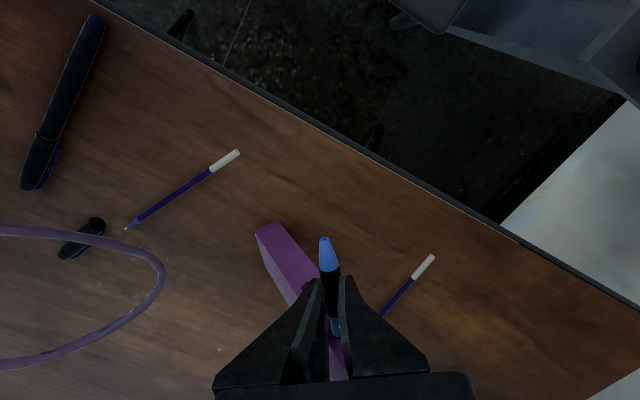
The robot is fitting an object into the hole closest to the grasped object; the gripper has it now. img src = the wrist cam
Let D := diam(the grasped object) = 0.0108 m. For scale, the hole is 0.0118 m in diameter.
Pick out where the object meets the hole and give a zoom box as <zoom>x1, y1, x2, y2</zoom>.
<zoom>290, 240, 410, 360</zoom>
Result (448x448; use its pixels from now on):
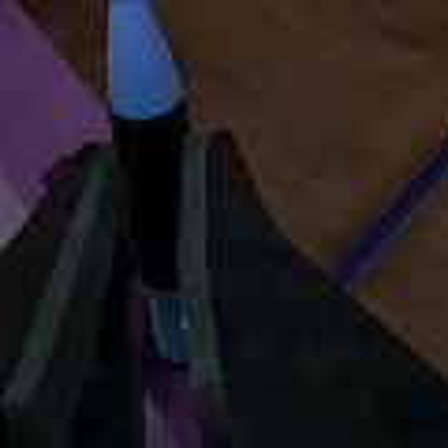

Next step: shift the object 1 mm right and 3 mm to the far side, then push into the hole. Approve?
Not yet. Tilt the object's rear end 9 degrees to the near side, pivoting on its leading end. Then make that move, and slide it straight in.

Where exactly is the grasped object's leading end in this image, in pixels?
(190, 342)

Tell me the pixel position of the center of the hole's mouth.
(193, 338)

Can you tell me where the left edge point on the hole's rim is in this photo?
(152, 347)

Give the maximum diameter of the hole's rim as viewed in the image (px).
83 px

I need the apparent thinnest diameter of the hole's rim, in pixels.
67 px

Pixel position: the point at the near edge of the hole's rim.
(200, 372)

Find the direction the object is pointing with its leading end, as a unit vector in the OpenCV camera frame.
[0.16, 0.93, 0.34]

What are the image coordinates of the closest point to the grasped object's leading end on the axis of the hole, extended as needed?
(191, 327)

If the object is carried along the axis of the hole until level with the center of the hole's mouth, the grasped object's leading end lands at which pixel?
(192, 353)

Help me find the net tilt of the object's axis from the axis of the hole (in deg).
10 degrees
